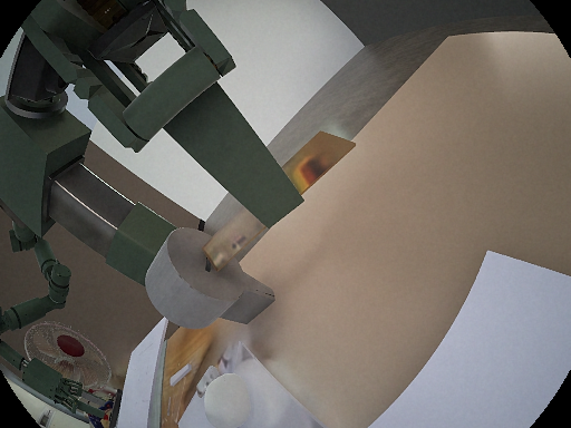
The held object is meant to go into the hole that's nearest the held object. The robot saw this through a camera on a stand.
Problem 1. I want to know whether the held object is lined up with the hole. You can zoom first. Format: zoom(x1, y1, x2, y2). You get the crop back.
zoom(160, 190, 280, 310)
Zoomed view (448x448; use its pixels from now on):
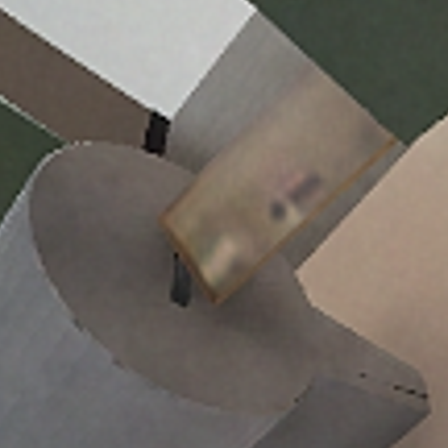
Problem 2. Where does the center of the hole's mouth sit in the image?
(183, 266)
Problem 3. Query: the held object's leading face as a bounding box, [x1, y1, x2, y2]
[155, 219, 217, 308]
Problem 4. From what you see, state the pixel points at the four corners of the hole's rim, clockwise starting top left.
(179, 227), (195, 236), (188, 309), (170, 300)
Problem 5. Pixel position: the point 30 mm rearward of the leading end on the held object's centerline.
(302, 146)
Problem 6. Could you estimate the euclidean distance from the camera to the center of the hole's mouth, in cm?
14.5 cm
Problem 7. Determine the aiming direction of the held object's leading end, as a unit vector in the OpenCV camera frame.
[-0.72, 0.68, 0.14]
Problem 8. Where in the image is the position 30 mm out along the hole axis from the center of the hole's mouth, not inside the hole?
(286, 143)
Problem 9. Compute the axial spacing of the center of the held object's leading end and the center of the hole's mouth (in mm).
0.7 mm
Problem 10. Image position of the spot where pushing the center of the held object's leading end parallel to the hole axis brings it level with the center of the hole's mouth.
(183, 265)
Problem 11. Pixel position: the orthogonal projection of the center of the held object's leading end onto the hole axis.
(185, 263)
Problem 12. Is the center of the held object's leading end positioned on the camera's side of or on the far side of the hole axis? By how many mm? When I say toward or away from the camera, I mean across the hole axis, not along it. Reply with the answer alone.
far side, 0.3 mm
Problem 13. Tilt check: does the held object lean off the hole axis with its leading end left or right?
left
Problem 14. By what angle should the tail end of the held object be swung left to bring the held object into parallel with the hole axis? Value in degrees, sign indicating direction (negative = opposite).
4.6
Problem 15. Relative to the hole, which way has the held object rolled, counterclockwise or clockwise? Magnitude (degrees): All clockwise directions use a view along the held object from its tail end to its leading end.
counterclockwise, 40.8°
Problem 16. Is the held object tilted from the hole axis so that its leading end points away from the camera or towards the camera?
towards
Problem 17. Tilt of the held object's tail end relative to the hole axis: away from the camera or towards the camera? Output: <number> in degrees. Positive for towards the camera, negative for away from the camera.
-3.7
